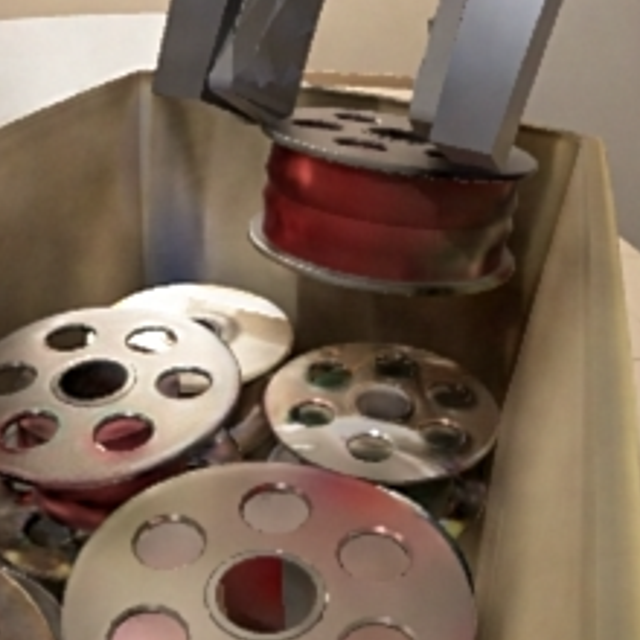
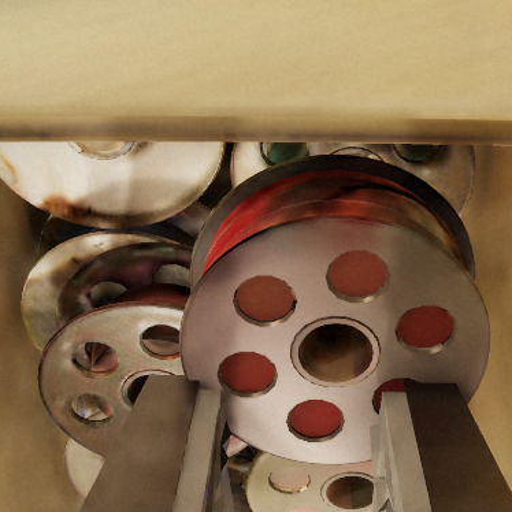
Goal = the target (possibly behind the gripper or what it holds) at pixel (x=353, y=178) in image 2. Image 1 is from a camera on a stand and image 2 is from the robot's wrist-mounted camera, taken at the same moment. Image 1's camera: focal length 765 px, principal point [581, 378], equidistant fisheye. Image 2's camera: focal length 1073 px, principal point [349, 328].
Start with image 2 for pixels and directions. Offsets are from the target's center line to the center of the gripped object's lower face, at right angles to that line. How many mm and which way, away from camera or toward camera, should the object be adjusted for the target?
0.7 mm away from the camera.
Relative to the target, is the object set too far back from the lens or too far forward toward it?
Too far forward toward the lens, 0.7 mm.
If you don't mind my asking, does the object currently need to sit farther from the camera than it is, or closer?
farther
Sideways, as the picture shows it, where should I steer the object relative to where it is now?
Further right
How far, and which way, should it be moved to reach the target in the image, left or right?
2.0 mm right
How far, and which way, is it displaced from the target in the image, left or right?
2.0 mm left
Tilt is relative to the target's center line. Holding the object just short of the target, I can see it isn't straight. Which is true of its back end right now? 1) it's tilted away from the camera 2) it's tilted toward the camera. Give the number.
2
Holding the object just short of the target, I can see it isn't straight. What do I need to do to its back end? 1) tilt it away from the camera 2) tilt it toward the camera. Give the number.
1
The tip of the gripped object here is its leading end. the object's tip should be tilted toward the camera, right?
yes
